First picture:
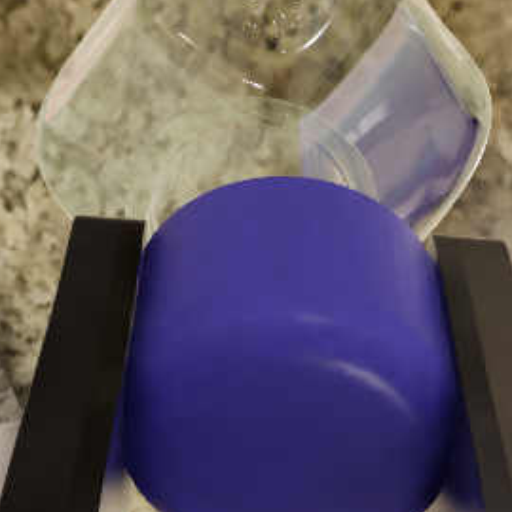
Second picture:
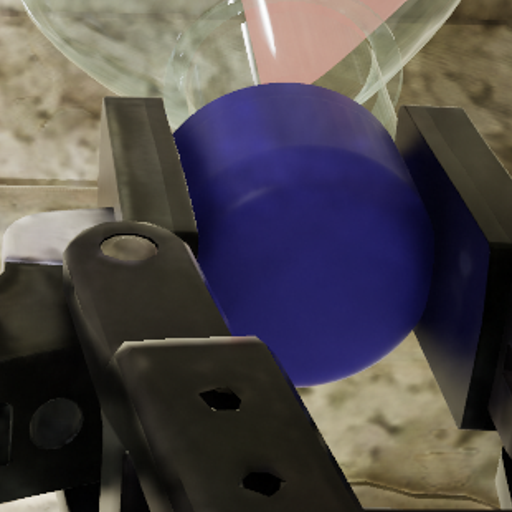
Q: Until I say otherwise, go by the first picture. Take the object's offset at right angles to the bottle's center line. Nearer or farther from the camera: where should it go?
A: farther
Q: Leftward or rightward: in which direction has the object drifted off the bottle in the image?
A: Rightward
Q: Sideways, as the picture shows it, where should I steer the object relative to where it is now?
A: Further left
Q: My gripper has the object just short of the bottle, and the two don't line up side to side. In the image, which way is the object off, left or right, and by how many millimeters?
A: Right, 4.0 mm
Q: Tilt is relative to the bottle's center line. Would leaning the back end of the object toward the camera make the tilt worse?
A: No
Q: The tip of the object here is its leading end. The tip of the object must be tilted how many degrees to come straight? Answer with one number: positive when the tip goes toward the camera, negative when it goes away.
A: -12°
